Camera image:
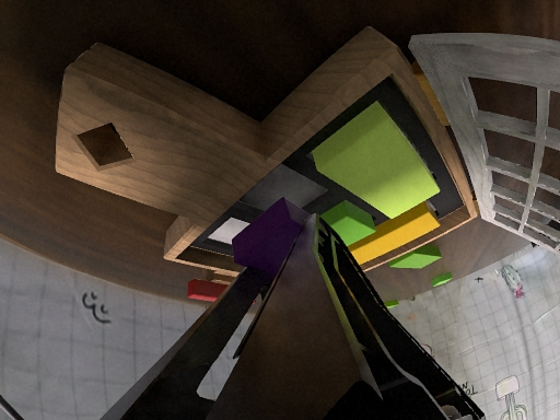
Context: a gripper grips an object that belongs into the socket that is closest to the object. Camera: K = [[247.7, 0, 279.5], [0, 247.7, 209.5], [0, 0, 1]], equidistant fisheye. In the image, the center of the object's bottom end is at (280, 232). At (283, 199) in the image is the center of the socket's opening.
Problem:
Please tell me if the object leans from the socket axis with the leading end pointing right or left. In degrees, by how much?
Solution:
7° left
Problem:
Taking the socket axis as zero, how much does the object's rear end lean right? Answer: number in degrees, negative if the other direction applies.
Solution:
7
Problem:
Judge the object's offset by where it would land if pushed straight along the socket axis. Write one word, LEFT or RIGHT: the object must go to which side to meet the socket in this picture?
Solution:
RIGHT
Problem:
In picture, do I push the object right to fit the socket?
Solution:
Yes
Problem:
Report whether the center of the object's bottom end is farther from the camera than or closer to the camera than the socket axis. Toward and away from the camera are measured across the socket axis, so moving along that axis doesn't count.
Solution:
Farther
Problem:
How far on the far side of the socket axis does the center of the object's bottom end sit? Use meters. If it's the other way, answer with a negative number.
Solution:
0.0039
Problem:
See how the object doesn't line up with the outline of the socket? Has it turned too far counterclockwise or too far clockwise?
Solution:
clockwise
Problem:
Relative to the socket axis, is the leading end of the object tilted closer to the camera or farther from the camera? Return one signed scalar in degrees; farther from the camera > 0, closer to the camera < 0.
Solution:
10
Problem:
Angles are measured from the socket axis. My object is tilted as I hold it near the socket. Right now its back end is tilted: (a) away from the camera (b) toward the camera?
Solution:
b
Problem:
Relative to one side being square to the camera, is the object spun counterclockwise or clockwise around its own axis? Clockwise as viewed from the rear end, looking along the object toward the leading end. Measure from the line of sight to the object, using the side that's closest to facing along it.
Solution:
Counterclockwise
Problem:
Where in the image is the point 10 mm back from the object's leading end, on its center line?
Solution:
(286, 253)
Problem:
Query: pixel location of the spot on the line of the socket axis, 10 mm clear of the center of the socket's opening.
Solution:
(286, 221)
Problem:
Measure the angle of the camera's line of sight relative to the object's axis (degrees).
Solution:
52
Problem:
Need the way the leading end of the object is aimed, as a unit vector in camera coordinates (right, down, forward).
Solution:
[-0.21, -0.71, 0.68]
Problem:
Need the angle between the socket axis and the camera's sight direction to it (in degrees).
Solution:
55
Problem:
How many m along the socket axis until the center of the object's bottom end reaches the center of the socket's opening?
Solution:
0.0120 m
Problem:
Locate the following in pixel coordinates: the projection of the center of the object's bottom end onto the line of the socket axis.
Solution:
(287, 226)
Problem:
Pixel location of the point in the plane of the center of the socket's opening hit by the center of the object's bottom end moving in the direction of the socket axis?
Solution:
(277, 206)
